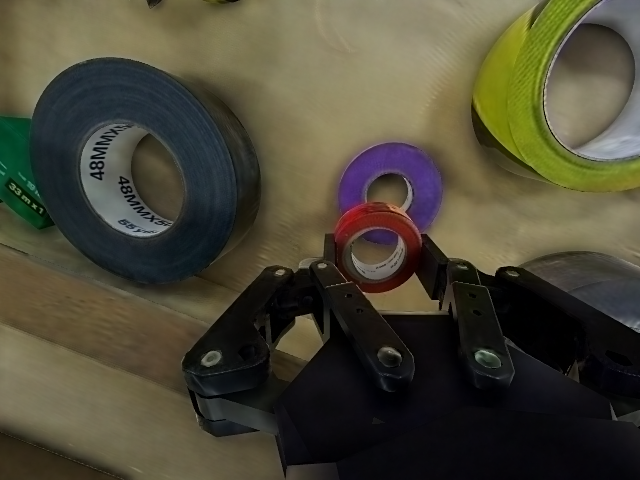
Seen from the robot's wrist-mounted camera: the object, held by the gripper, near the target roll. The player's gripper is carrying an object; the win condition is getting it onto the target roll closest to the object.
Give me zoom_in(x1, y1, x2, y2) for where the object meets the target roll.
zoom_in(210, 90, 460, 340)
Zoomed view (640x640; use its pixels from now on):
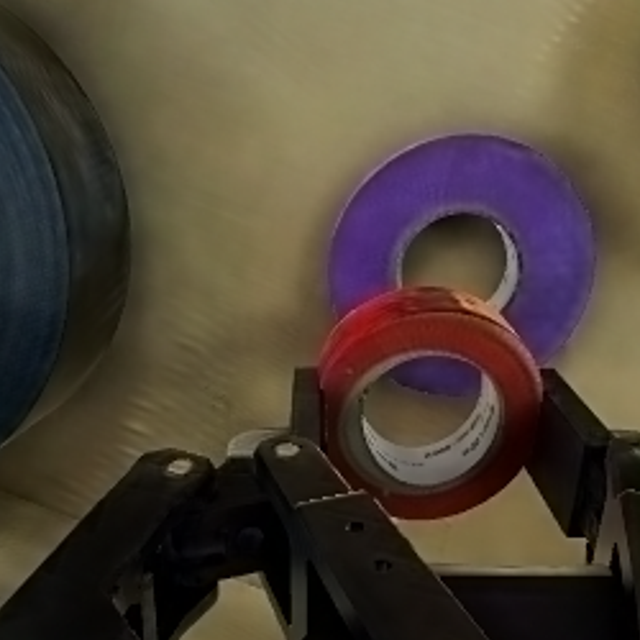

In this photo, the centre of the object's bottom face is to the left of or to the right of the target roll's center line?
Left

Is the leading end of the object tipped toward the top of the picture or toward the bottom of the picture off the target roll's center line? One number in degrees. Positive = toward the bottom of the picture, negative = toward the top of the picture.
-7

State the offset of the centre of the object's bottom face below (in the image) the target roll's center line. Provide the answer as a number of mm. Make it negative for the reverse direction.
22

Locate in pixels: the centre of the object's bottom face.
[417, 389]

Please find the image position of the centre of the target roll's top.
[460, 273]

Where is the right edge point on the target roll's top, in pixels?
[598, 276]

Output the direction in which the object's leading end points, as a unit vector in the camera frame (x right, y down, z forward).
[0.02, -0.43, 0.90]

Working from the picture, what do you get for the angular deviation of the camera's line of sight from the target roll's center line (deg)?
12°

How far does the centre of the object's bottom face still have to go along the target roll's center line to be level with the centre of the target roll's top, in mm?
Unclear from nearly end-on: roughly 20 to 42 mm. A side view would settle it.

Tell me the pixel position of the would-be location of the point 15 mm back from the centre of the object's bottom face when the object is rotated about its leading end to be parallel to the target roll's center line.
[420, 411]

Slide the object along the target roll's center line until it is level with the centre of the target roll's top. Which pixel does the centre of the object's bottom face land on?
[411, 346]
